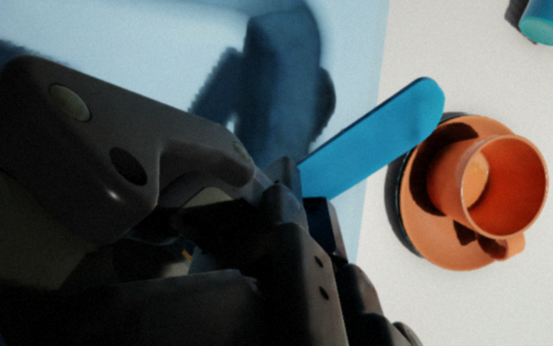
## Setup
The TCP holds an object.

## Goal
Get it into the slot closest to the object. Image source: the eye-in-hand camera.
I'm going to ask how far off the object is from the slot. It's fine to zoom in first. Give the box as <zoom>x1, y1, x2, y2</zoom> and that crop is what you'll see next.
<zoom>140, 190, 240, 290</zoom>
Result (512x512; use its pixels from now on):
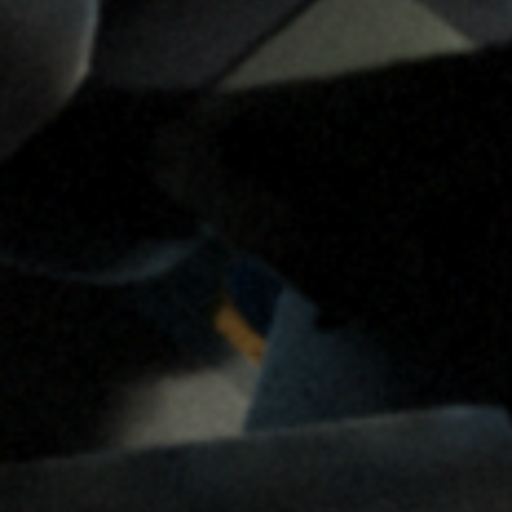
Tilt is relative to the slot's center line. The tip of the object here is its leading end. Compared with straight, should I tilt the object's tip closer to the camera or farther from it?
Closer to the camera.
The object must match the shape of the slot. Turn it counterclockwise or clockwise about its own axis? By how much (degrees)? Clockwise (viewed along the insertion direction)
clockwise, 7 deg
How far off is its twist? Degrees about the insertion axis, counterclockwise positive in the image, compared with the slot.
+7
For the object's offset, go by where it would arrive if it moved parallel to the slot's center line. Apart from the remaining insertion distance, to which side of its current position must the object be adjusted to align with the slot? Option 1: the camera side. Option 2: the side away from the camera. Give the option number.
2
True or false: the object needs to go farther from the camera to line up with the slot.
True
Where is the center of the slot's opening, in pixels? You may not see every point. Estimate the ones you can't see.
(310, 380)
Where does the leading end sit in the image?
(276, 337)
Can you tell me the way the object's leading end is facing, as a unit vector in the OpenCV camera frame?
[-0.74, 0.51, 0.44]
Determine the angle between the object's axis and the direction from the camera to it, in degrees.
50 deg
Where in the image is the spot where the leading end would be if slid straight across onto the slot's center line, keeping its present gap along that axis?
(325, 368)
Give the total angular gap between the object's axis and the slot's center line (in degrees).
7 deg
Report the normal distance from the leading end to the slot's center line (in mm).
4.6 mm
